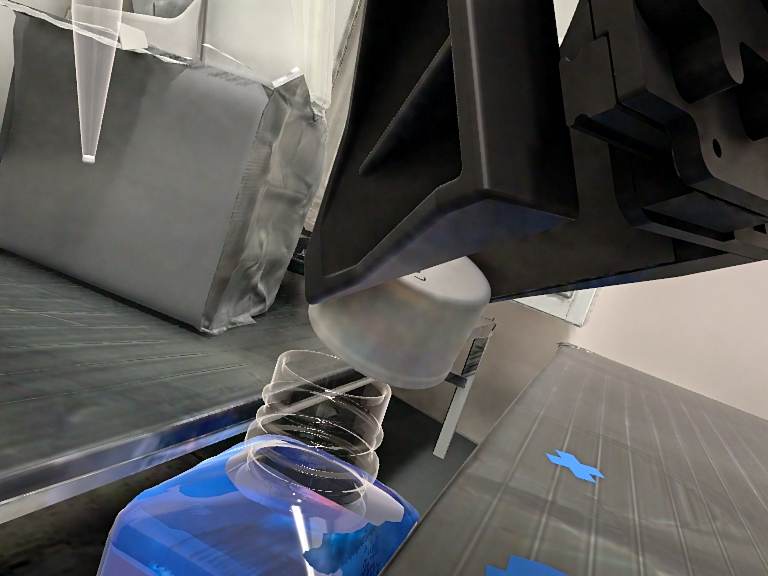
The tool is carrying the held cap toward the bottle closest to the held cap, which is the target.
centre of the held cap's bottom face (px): (380, 335)
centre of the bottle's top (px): (335, 372)
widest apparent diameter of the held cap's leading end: 155 px
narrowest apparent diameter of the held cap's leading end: 77 px
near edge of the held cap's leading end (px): (364, 376)
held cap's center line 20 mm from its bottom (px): (413, 274)
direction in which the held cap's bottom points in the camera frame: [-0.42, 0.80, 0.43]
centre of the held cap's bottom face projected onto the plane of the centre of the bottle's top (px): (361, 388)
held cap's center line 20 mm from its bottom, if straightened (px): (405, 263)
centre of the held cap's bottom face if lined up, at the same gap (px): (353, 320)
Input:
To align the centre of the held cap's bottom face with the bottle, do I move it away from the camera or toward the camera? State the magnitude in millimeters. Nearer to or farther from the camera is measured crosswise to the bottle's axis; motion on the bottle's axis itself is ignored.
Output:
away, 6.5 mm
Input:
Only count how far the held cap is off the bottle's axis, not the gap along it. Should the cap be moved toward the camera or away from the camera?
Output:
away from the camera
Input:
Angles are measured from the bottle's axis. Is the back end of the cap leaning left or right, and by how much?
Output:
Right, 7.9°
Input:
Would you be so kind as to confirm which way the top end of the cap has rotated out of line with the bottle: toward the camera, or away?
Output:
Toward
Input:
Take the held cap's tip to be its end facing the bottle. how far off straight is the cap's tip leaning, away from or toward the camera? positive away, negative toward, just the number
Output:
+17.9°
